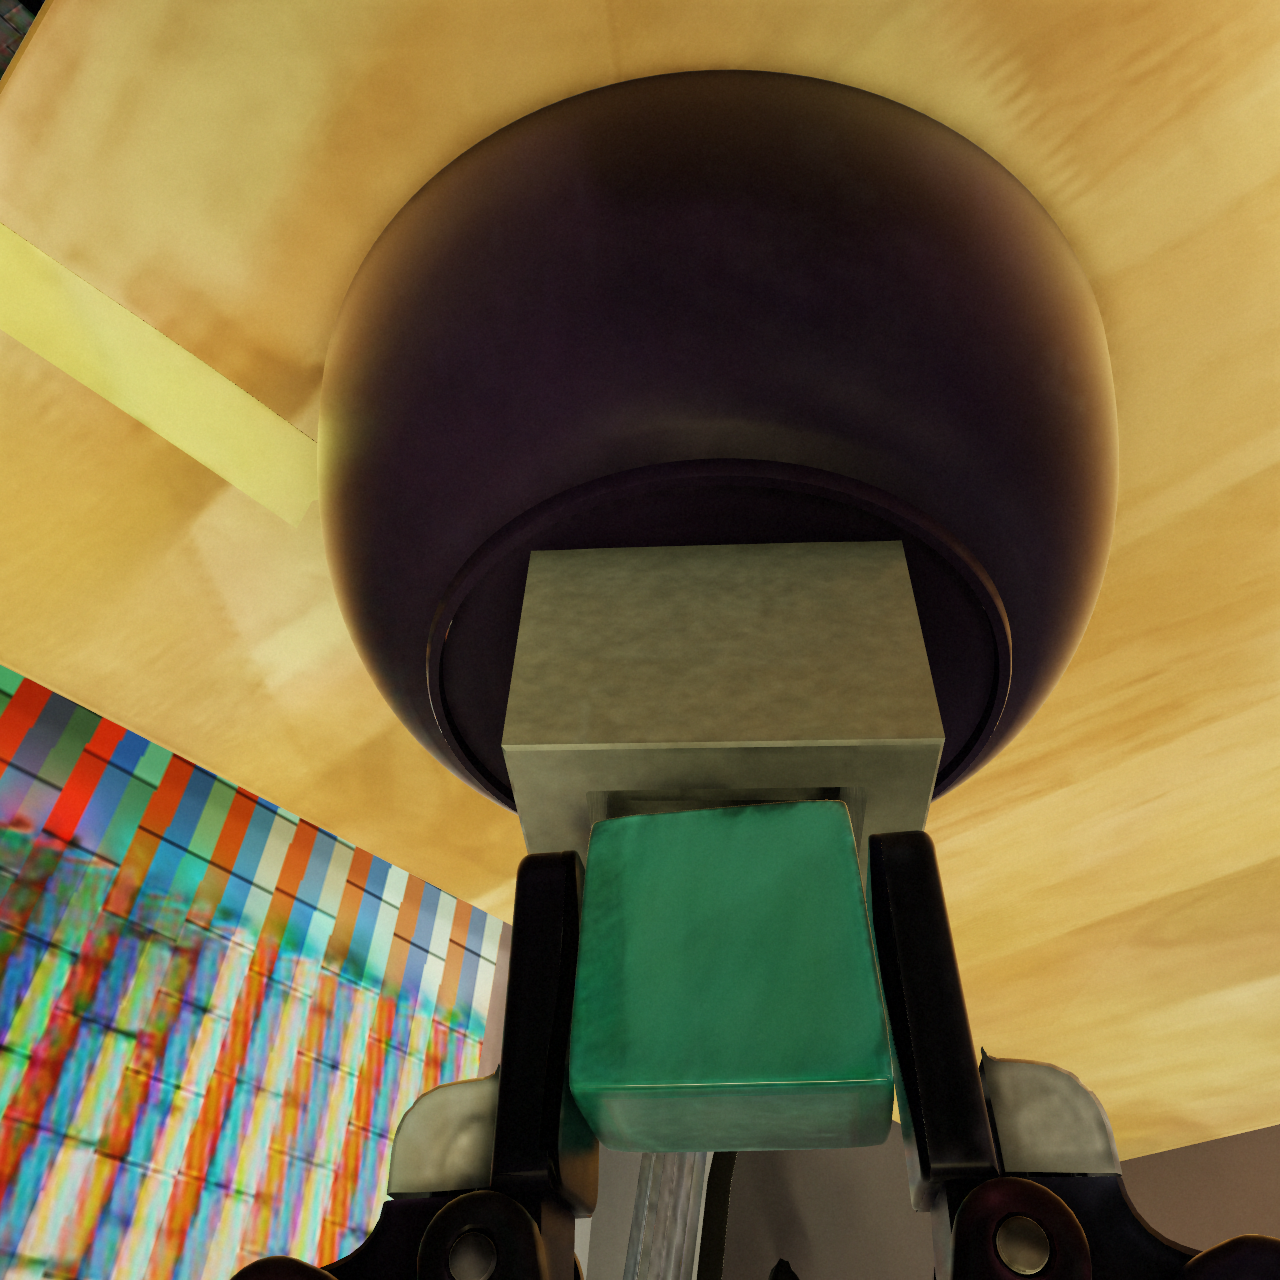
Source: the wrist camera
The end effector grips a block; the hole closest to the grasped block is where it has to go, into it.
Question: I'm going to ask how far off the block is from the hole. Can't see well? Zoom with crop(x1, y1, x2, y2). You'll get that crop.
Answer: crop(250, 500, 1030, 1280)
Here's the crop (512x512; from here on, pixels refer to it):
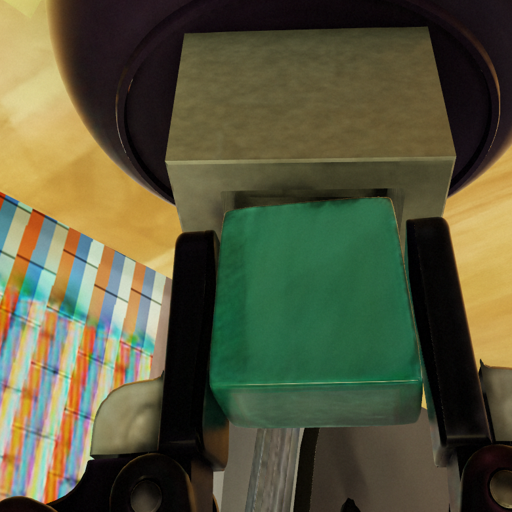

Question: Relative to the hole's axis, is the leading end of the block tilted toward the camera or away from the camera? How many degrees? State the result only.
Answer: toward, 3 degrees

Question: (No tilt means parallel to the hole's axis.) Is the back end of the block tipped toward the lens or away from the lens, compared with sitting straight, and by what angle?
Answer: Away from the lens, 3°

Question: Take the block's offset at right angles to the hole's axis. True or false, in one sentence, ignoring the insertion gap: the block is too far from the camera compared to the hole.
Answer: False, it is not too far from the camera.

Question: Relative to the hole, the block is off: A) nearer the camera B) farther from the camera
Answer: A

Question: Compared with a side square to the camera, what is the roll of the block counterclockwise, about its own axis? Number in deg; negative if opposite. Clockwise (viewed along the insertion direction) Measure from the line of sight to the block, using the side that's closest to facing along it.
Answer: 5

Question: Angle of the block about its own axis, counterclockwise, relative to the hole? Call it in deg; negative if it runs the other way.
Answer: 6

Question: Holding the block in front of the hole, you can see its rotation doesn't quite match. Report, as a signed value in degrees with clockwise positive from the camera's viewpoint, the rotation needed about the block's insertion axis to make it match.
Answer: +6 degrees

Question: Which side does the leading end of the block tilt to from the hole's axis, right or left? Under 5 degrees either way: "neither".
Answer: neither
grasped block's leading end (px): (313, 232)
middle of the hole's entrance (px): (312, 230)
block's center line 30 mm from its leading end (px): (318, 386)
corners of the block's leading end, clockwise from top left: (220, 204), (396, 192), (397, 257), (243, 265)
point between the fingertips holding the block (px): (312, 240)
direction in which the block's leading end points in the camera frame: [0.02, -0.76, 0.65]
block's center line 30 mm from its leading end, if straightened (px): (318, 382)
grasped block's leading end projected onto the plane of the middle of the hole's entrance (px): (312, 191)
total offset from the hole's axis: 14.7 mm
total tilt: 3 degrees
